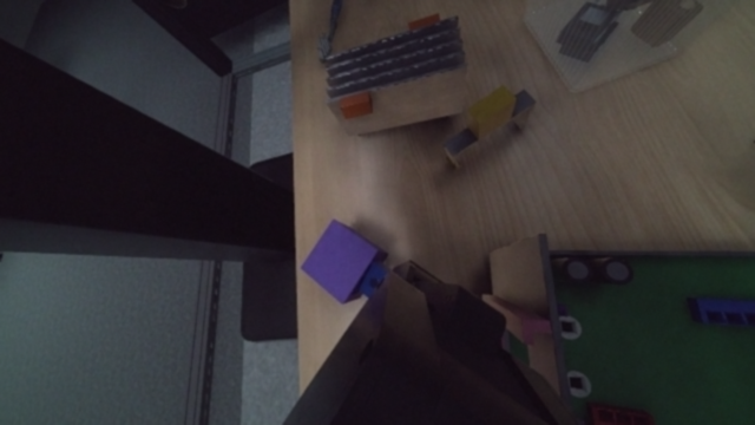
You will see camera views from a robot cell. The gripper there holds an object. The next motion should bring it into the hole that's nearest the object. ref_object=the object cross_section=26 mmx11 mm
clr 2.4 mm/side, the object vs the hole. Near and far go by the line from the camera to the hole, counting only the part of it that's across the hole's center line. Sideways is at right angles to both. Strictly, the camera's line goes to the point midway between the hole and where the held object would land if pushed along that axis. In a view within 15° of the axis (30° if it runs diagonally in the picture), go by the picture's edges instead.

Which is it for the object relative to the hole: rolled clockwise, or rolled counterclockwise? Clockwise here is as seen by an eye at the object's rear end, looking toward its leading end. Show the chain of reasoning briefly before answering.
Across its leading end, its midline runs from (363, 288) to (377, 261)
Matched to the hole, that would run from (360, 288) to (379, 261)
So it's rolled about 14° counterclockwise
So: Counterclockwise

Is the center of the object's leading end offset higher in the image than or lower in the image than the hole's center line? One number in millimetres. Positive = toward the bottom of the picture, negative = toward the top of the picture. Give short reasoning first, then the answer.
Leading end at (370, 275), hole at (365, 277)
Gap along the axis ≈ 2.0 mm
Pushed straight in, it lands at (368, 273)
Its miss has a component of 4.7 px toward the top of the picture
Scale that way ≈ 1.29 px/mm
Offset = 4.7 / 1.29 = 3.6 mm
So: -3.6

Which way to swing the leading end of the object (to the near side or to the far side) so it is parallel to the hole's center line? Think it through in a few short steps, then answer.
If it were straight, the object would be seen about 77° from end-on
It's seen about 63° from end-on
Its rear end leans 77 - 63 = 14° to the near side, so its leading end points to the far side
So: Near side

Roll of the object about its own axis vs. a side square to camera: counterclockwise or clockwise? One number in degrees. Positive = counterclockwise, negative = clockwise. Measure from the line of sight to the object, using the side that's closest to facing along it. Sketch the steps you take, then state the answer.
Across its leading end, its midline runs from (363, 288) to (377, 261)
Square to the camera, that would run from (359, 288) to (380, 262)
So it's rolled about 26° counterclockwise
So: 26

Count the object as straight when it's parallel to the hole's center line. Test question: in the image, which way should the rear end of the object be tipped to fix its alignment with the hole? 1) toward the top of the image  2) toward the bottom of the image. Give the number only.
1

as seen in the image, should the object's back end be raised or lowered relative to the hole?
it should be raised.

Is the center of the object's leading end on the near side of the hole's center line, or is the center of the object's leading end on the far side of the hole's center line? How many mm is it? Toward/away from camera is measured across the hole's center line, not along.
Unclear from this view: probably between 7.0 mm to the near side and 10.0 mm to the far side. I'd look again from closer, or from another side.
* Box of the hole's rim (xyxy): [351, 260, 378, 294]
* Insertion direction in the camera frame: [-0.79, -0.50, 0.35]
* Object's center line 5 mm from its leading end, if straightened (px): (375, 278)
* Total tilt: 14°
